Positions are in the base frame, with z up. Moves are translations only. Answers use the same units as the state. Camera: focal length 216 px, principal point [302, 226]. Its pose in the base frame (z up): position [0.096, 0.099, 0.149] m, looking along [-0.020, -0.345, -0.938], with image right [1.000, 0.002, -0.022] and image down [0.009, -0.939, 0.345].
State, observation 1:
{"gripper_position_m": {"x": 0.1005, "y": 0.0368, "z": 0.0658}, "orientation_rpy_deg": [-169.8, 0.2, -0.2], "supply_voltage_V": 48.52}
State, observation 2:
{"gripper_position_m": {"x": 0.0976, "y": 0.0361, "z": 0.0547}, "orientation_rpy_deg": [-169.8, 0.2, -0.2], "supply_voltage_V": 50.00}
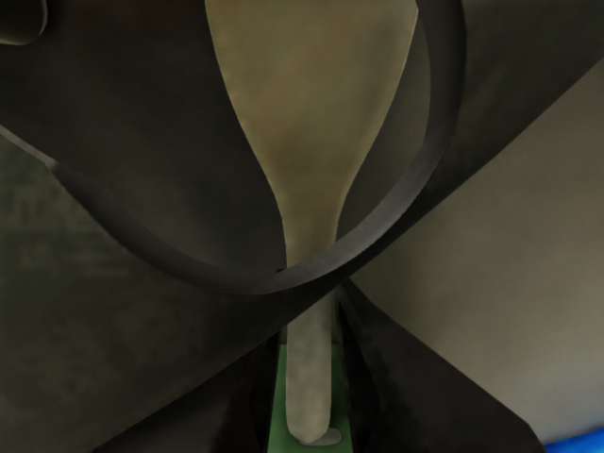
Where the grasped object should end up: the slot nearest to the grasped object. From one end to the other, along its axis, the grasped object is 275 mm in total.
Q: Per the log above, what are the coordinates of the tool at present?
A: {"x": 0.0976, "y": 0.0361, "z": 0.0547}
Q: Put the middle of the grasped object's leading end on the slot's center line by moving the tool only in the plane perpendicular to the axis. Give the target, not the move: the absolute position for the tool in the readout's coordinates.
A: {"x": 0.1046, "y": 0.0361, "z": 0.0547}
